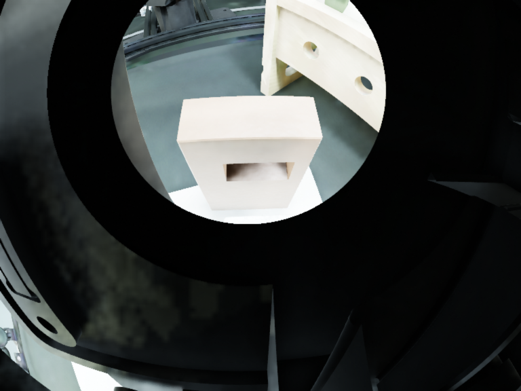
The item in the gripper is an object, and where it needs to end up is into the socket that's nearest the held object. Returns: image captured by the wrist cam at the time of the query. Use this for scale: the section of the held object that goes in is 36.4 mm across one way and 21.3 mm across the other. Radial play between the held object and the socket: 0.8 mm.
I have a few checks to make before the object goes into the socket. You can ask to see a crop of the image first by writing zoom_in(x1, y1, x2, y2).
zoom_in(180, 110, 320, 250)
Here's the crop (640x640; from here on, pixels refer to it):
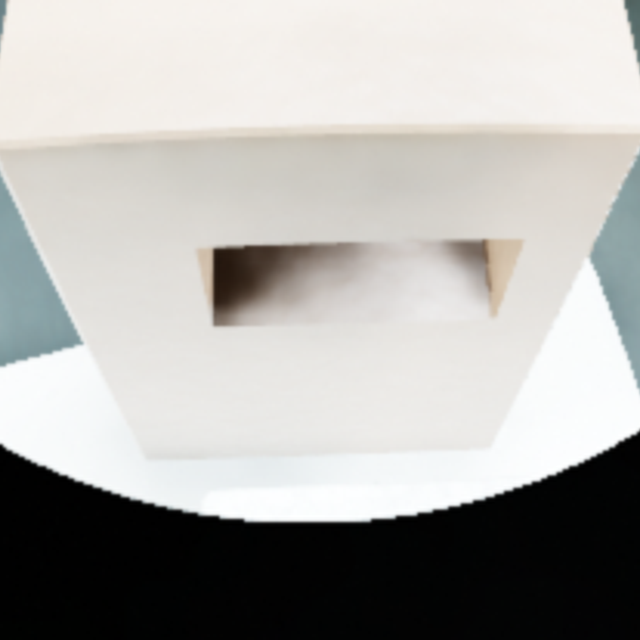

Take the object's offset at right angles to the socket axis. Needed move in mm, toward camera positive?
-3.4 mm

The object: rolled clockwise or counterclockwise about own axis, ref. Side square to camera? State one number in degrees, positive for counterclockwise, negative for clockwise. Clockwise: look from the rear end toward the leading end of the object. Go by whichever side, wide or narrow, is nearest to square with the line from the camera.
-2

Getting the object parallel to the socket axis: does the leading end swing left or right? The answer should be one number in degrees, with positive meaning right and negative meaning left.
0

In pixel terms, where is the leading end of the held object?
(373, 506)

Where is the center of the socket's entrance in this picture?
(357, 285)

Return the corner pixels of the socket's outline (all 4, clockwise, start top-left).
(195, 247), (525, 238), (495, 319), (212, 328)

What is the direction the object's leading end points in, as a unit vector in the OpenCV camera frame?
[-0.05, -0.94, 0.34]

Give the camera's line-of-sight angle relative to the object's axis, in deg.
76°

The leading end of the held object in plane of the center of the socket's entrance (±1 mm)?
no

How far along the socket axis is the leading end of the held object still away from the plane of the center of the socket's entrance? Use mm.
28.8 mm

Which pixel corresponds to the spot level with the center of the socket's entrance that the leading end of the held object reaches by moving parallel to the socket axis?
(360, 273)
